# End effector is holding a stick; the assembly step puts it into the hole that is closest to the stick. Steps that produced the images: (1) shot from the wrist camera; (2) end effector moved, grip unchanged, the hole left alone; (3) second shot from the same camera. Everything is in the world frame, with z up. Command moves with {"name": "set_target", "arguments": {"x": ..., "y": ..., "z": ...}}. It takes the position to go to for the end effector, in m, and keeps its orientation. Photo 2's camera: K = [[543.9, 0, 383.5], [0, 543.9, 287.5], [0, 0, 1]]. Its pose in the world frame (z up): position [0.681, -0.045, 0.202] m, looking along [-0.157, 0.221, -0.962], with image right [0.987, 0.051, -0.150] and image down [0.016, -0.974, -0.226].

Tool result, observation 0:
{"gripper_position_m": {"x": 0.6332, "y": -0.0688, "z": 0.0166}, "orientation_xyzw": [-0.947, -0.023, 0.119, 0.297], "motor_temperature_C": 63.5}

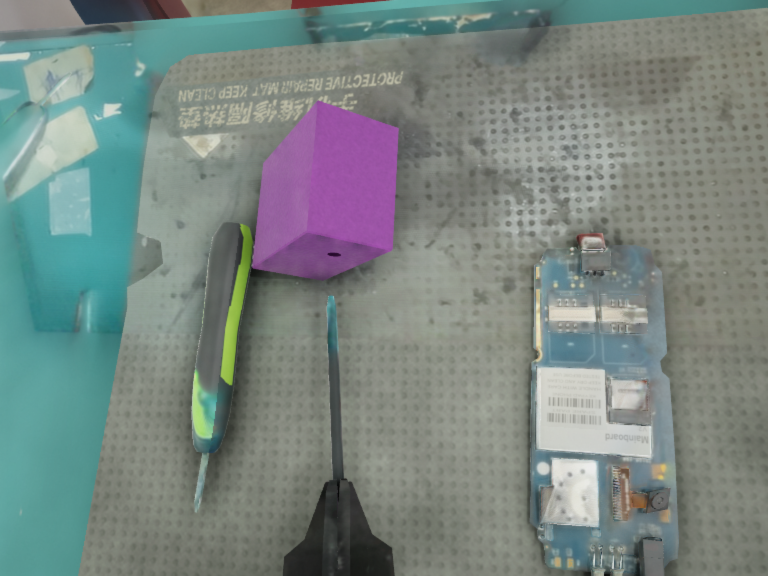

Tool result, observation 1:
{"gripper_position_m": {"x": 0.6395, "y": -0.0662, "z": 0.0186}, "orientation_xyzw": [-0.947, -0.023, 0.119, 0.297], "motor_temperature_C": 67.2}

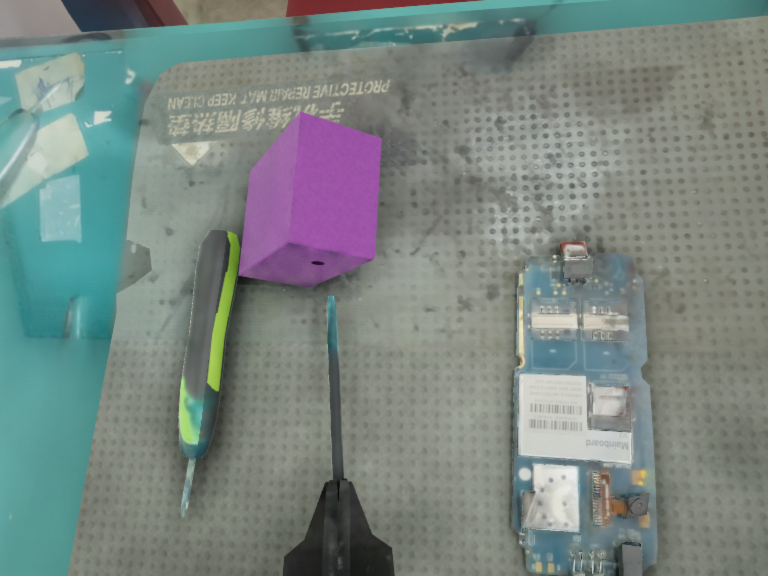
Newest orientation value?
[-0.947, -0.023, 0.119, 0.297]
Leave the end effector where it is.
{"name": "set_target", "arguments": {"x": 0.6395, "y": -0.0662, "z": 0.0186}}
